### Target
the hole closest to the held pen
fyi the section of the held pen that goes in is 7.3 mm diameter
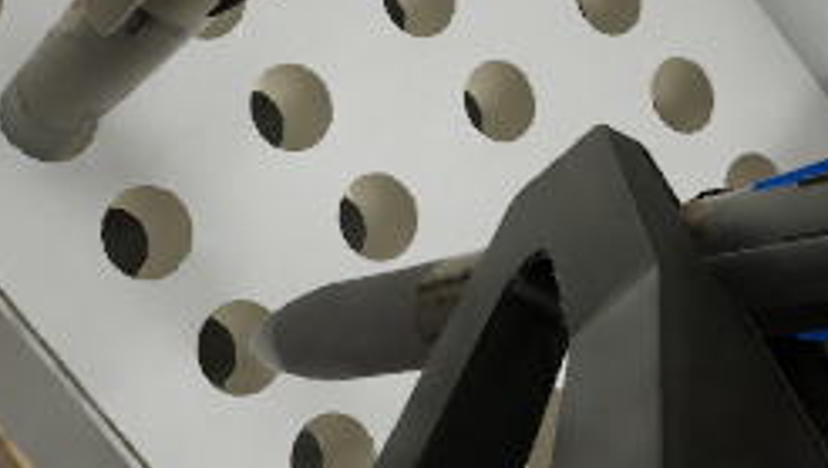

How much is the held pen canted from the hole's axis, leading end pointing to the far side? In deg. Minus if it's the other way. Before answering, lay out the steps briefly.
If it were straight, the held pen would be seen about 22° from end-on
It's seen about 24° from end-on
Its rear end leans 24 - 22 = 2° to the far side, so its leading end points to the near side
Answer: -2
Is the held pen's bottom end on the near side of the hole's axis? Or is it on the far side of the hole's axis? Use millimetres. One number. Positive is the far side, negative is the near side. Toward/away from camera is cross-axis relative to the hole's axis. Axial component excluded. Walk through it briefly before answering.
Leading end at (258, 344), hole at (242, 347)
Gap along the axis ≈ 10.3 mm
Pushed straight in, it lands at (226, 351)
Its miss has a component of 15.5 px to the near side
Scale that way ≈ 7.62 px/mm
Offset = 15.5 / 7.62 = 2.0 mm
Answer: -2.0
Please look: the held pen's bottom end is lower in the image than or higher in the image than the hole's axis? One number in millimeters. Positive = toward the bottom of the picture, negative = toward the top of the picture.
0.1
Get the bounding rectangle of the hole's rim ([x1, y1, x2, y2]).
[196, 299, 286, 396]
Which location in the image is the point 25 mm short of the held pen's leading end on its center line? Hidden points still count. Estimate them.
(350, 329)
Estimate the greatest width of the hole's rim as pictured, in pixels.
97
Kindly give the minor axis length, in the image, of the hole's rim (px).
89
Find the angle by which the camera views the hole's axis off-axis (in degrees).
22
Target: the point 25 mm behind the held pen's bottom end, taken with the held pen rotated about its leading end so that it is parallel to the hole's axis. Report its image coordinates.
(345, 327)
